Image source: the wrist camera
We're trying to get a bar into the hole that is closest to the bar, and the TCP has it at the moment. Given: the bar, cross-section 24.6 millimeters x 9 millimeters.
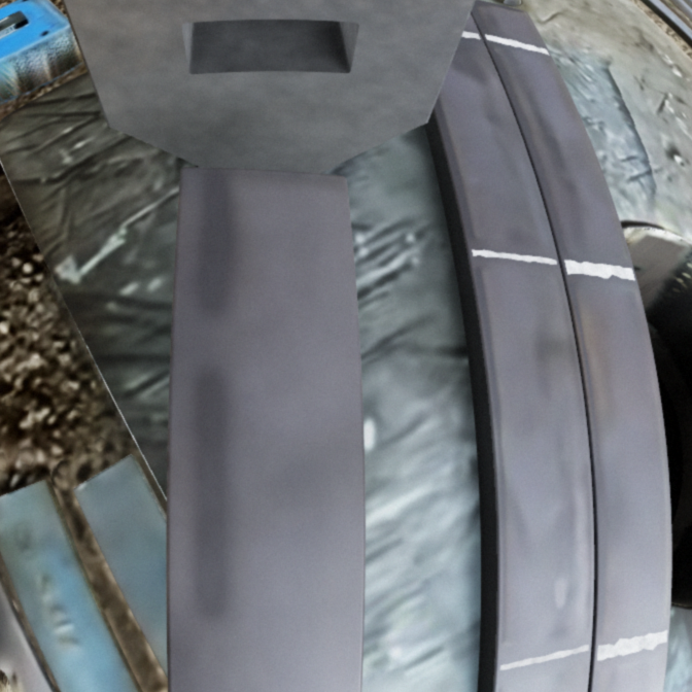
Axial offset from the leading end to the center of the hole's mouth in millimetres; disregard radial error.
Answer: 23 mm
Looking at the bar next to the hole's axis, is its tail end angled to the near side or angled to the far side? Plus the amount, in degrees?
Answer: 0°
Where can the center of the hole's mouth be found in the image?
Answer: [270, 46]
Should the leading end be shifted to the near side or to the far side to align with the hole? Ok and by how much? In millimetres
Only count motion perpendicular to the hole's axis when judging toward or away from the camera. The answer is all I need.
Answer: 10 mm to the near side
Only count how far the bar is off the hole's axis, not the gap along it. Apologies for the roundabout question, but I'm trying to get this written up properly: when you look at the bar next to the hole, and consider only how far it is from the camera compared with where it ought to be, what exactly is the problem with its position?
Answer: It's too far from the camera
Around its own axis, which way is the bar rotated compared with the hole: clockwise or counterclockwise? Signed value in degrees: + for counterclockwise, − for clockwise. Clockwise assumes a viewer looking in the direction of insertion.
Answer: -5
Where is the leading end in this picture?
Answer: [262, 185]
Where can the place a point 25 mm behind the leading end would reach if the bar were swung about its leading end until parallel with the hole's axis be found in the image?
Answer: [267, 332]
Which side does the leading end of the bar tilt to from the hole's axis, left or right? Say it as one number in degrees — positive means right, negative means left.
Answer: 1
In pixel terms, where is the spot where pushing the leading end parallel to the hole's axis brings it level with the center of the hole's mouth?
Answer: [257, 88]
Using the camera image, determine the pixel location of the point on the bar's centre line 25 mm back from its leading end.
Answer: [263, 333]
